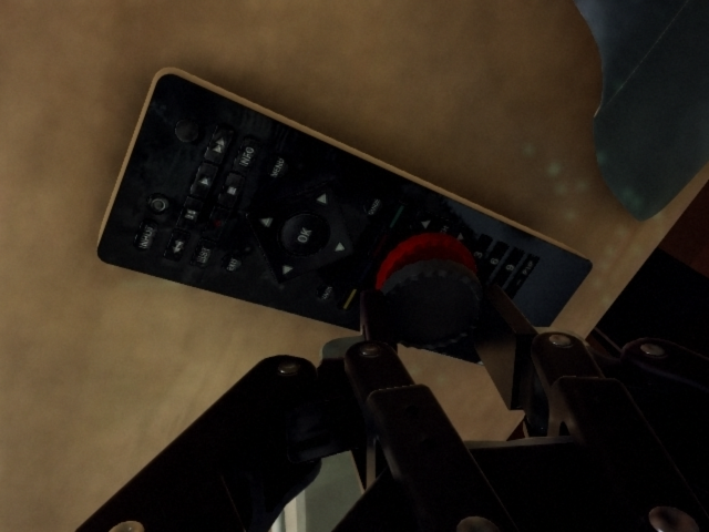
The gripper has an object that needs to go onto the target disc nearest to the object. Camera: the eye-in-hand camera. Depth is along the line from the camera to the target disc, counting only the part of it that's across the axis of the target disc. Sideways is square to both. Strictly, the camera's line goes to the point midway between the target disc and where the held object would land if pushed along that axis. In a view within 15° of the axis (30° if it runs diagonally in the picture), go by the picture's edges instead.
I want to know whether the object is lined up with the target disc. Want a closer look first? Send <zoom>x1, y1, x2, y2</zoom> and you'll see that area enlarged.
<zoom>320, 220, 520, 420</zoom>
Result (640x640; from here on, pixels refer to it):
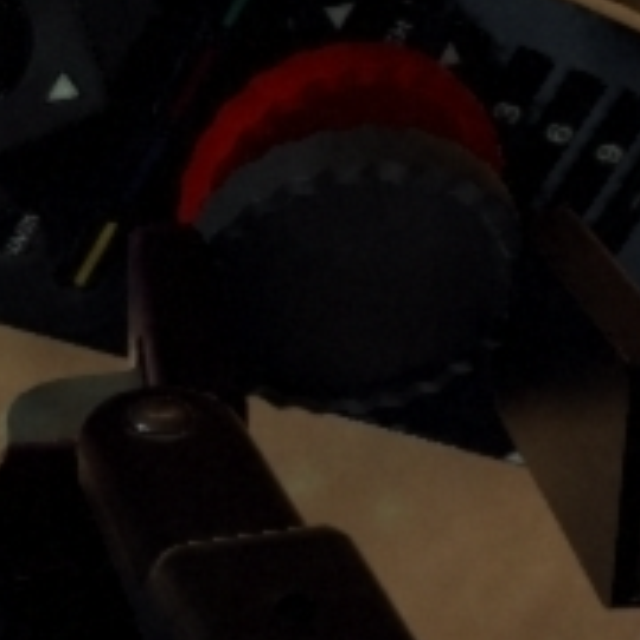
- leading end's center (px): (347, 253)
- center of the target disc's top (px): (353, 212)
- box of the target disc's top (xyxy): [197, 66, 504, 347]
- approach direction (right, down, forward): [-0.28, -0.49, 0.82]
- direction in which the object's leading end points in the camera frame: [-0.06, -0.63, 0.77]
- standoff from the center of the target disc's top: 5.6 mm
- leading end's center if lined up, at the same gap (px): (376, 242)
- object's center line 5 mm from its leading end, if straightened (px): (368, 282)
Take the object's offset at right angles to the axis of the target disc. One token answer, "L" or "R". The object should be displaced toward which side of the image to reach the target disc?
R
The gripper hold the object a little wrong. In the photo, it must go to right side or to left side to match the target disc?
Right side
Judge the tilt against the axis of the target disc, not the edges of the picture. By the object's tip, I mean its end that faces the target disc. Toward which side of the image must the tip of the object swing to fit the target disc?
Left
